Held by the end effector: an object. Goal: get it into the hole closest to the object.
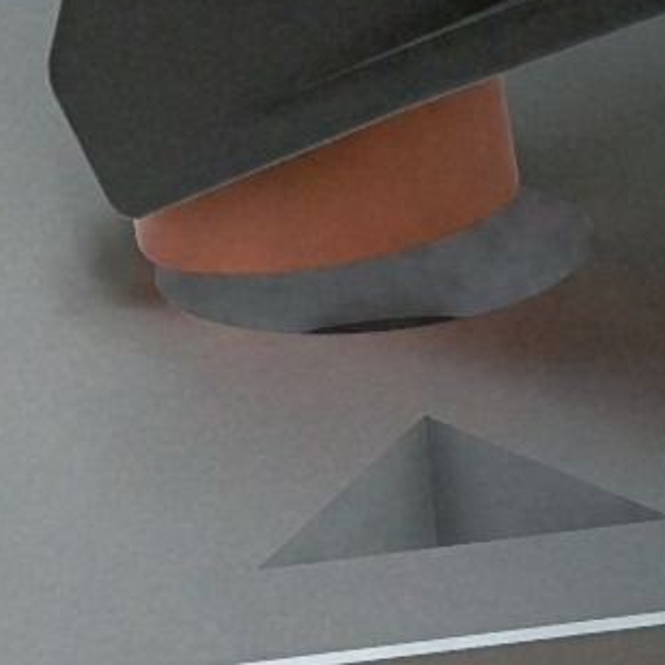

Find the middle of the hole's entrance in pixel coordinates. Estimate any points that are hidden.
(374, 253)

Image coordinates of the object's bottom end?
(328, 213)

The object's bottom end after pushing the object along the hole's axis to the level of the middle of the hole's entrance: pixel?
(332, 251)

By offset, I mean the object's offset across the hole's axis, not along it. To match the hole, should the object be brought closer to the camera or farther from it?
Closer

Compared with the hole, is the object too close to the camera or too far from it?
Too far

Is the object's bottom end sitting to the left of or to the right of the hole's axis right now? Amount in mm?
2.9 mm left

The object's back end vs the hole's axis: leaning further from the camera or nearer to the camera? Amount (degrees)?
5° further

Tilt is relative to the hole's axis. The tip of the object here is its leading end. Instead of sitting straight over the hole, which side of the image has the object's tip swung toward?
Right

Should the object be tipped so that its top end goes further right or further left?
right
